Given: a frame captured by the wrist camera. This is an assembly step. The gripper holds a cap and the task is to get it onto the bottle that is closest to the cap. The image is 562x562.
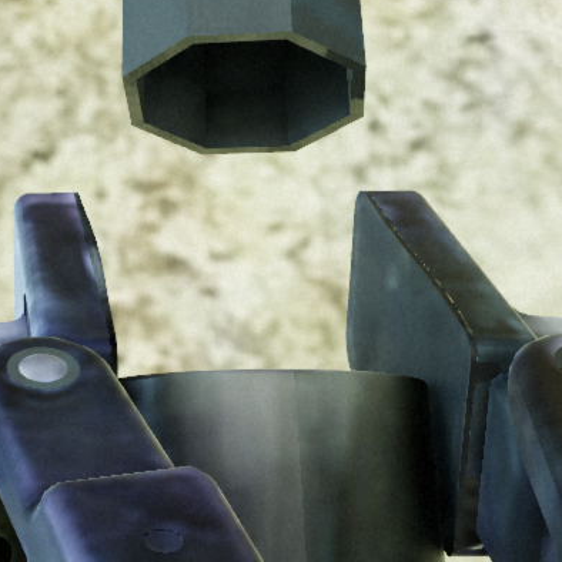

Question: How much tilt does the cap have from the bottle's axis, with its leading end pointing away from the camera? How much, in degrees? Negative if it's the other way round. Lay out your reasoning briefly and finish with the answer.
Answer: If it were straight, the cap would be seen about 70° from end-on
It's seen about 85° from end-on
Its tail end leans 85 - 70 = 15° farther from the camera, so its leading end points closer to the camera
Final answer: -15

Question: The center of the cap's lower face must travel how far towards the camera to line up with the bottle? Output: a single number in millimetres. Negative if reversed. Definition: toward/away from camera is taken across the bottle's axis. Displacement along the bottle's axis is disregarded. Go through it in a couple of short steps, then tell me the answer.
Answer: Leading end at (255, 385), bottle at (243, 97)
Gap along the axis ≈ 31.0 mm
Pushed straight on, it lands at (244, 112)
Its miss has a component of 15.4 px farther from the camera
Scale that way ≈ 4.7 px/mm
Offset = 15.4 / 4.7 = 3.3 mm
Final answer: 3.3

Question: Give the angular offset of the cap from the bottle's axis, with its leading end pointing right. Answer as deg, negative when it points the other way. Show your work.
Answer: Leading end at (255, 385)
10 mm back along its center line: (262, 491)
If it were straight, that would be at (259, 487)
The difference has a component of 2.3 px right
At about 10.78 px/mm, that's 2.3 / 10.78 = 0.2 mm
Its tail end leans asin(0.2 / 10) = 1° that way, so its leading end points left
Final answer: -1
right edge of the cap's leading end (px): (428, 383)
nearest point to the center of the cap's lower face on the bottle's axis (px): (254, 373)
